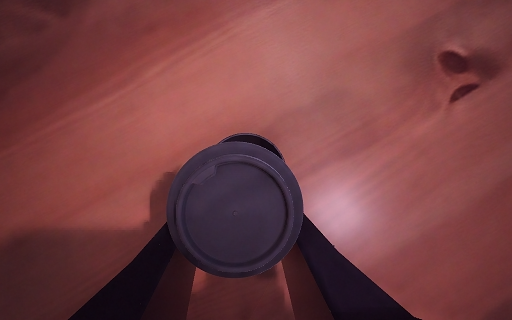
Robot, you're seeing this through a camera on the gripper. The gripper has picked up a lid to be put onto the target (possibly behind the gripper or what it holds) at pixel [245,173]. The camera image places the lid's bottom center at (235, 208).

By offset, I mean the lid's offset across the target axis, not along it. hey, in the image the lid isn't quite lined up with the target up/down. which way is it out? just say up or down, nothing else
down
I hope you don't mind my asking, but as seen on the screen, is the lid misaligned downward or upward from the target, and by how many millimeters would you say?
Downward, 12.8 mm
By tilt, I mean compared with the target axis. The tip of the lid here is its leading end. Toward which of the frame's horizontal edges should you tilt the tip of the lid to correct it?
Toward the bottom edge
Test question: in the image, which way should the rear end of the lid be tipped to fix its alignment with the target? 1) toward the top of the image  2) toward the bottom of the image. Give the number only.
1
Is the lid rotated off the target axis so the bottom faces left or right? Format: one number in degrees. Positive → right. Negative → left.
0
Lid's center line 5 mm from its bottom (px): (235, 212)
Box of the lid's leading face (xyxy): [167, 141, 302, 274]
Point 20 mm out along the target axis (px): (246, 166)
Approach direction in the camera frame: [-0.05, 0.15, 0.99]
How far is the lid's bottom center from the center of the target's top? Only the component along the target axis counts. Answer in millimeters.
Can't tell exactly from nearly end-on: roughly 21 to 34 mm. A look from the side would settle it.
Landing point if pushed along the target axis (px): (237, 208)
